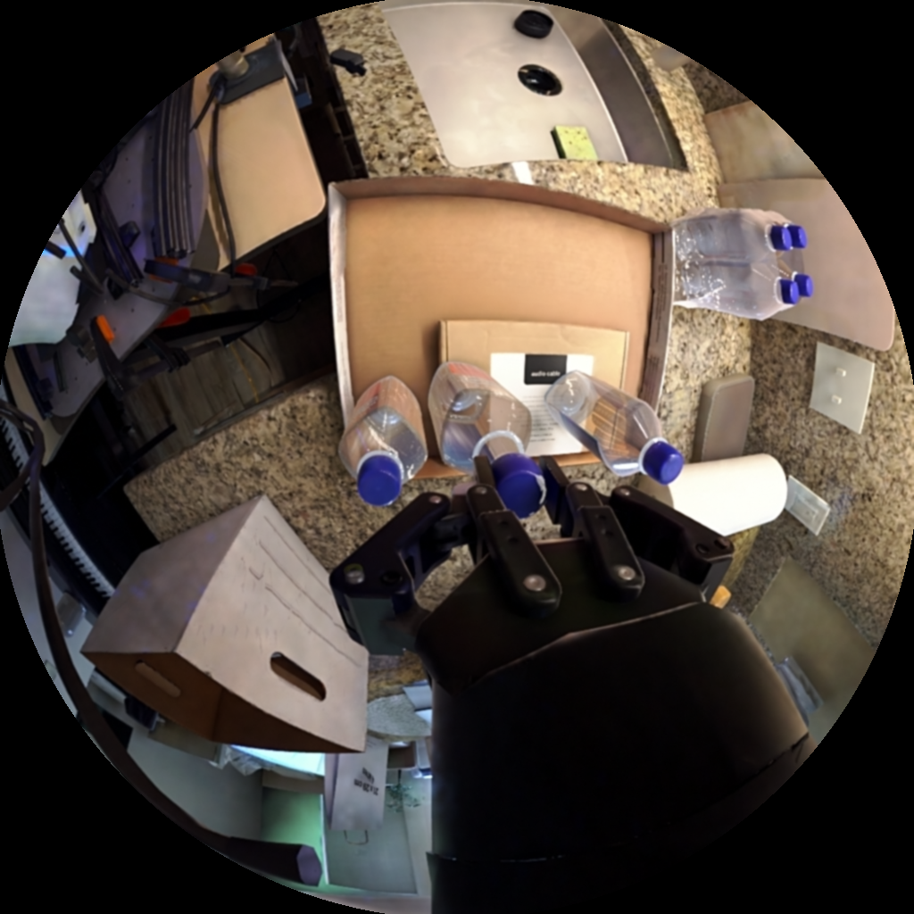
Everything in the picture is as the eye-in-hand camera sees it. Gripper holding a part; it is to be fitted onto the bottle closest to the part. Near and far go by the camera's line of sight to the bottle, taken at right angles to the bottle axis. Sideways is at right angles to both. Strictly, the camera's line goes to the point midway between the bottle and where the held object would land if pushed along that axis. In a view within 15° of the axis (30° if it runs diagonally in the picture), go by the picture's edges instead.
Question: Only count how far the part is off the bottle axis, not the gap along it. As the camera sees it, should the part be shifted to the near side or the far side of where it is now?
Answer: the far side
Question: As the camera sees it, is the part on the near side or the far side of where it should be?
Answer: the near side
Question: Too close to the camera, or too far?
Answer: Too close.
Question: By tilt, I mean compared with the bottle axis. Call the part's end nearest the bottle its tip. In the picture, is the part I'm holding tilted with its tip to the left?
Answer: No
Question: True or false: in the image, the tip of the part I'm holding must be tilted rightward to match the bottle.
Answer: False
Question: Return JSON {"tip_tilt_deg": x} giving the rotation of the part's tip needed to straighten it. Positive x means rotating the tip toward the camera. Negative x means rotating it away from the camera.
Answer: {"tip_tilt_deg": 7.6}
